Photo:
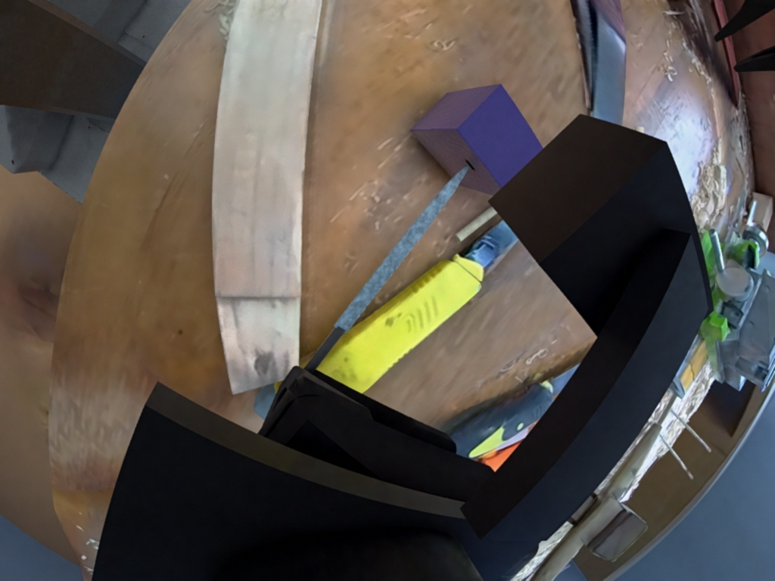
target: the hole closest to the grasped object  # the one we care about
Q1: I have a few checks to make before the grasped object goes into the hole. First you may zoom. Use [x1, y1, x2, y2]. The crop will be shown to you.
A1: [390, 150, 490, 250]
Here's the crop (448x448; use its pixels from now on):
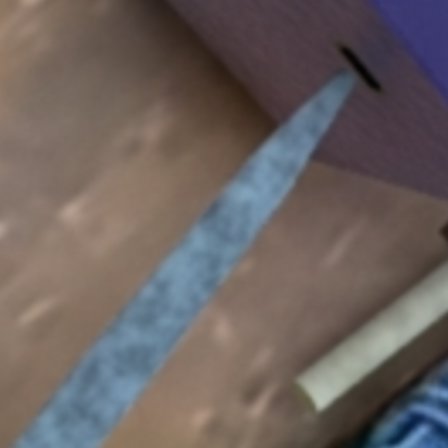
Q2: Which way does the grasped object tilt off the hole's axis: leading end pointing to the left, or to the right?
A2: left
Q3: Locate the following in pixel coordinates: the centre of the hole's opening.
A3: [360, 68]
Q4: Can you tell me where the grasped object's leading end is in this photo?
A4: [348, 74]
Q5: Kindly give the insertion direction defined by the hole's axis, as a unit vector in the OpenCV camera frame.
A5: [0.66, -0.74, -0.10]
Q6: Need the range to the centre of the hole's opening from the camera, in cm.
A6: 14.2 cm
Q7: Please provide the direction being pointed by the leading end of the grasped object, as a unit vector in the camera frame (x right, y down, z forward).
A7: [0.61, -0.78, -0.12]
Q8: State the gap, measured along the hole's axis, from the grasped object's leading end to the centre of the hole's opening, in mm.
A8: 1.1 mm
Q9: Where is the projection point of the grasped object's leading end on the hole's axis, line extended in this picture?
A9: [353, 76]
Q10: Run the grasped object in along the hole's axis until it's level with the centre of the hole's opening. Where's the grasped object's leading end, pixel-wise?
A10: [356, 66]
